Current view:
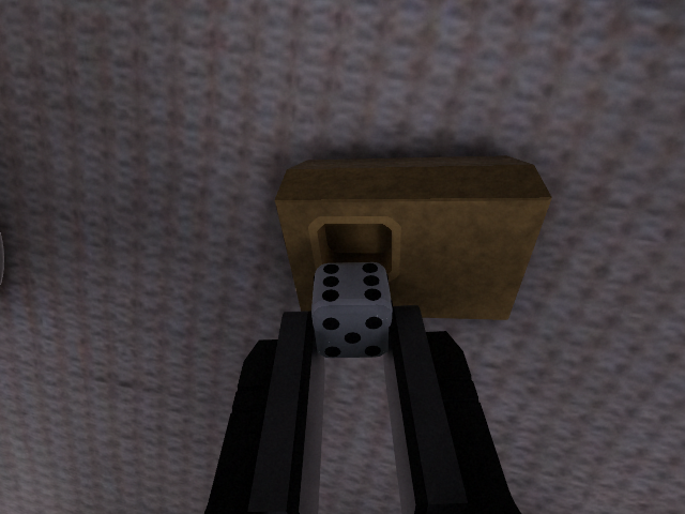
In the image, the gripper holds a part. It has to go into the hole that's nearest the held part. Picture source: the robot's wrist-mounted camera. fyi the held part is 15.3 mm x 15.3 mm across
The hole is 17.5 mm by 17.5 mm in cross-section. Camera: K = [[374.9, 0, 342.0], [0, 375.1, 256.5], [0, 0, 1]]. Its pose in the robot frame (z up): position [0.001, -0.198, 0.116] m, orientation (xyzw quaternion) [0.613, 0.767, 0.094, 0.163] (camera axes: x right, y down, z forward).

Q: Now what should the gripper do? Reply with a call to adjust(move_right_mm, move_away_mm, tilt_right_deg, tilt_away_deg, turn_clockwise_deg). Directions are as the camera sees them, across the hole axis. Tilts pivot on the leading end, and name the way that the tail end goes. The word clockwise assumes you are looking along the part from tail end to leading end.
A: adjust(0.4, -0.1, -5, 7, -3)

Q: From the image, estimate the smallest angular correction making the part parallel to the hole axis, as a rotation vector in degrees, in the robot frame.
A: [4, 7, -3]

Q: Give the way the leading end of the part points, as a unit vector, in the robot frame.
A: [-0.25, -0.19, -0.95]
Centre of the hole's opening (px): [355, 251]
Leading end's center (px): [350, 284]
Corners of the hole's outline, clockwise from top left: [315, 223], [392, 223], [391, 277], [324, 276]
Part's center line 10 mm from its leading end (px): [351, 317]
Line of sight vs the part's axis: 41°
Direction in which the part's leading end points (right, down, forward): [-0.01, -0.60, 0.80]
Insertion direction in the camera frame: [0.09, -0.68, 0.73]

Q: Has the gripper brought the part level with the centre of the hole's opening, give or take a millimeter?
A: No
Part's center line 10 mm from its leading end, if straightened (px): [346, 321]
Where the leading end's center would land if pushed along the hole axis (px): [354, 252]
